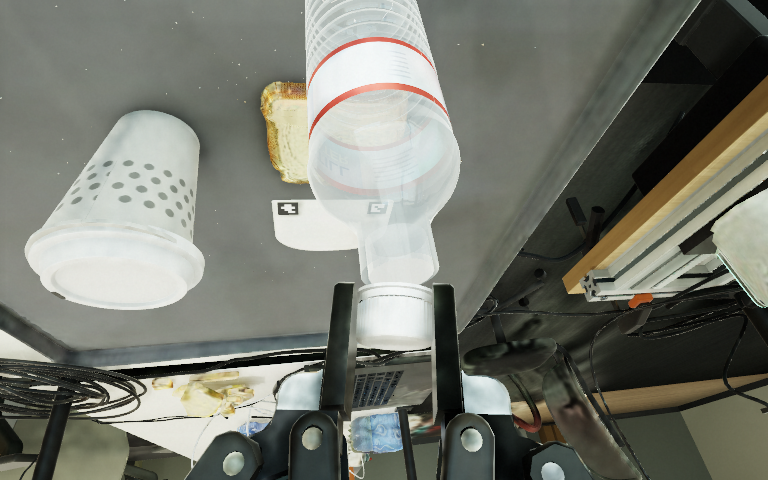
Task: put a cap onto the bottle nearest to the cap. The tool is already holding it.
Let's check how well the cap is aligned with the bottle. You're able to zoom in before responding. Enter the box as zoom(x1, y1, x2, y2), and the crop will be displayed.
zoom(330, 240, 490, 400)
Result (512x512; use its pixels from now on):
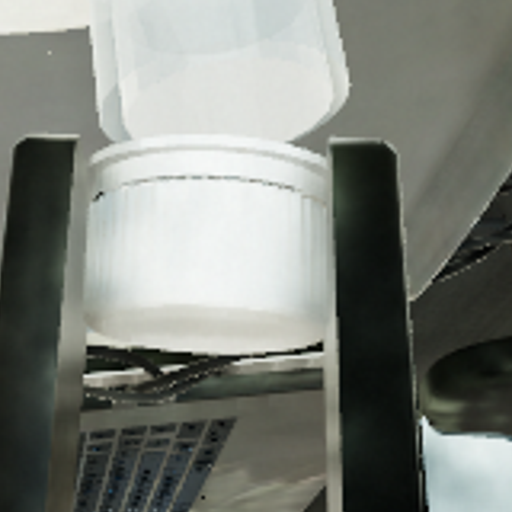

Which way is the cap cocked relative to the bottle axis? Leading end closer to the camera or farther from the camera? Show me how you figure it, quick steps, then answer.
If it were straight, the cap would be seen about 65° from end-on
It's seen about 72° from end-on
Its tail end leans 72 - 65 = 7° farther from the camera, so its leading end points closer to the camera
Answer: closer

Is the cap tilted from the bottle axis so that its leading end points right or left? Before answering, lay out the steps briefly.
Leading end at (212, 173)
10 mm back along its center line: (209, 267)
If it were straight, that would be at (226, 263)
The difference has a component of 17.8 px left
At about 9.87 px/mm, that's 17.8 / 9.87 = 1.8 mm
Its tail end leans asin(1.8 / 10) = 10° that way, so its leading end points right
Answer: right

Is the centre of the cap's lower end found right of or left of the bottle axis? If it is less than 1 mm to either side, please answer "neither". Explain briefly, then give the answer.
Leading end at (212, 173), bottle at (229, 112)
Gap along the axis ≈ 5.2 mm
Pushed straight on, it lands at (205, 129)
Its miss has a component of 26.6 px left
Scale that way ≈ 9.44 px/mm
Offset = 26.6 / 9.44 = 2.8 mm
Answer: left

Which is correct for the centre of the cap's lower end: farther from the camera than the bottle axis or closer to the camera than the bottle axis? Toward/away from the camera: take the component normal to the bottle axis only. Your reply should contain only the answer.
farther

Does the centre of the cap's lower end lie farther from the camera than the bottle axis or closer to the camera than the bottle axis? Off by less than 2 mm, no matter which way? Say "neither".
farther
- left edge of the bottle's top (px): (125, 128)
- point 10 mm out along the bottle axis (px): (244, 199)
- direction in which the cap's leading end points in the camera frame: [0.05, -0.90, 0.43]
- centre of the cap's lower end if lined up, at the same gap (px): (237, 156)
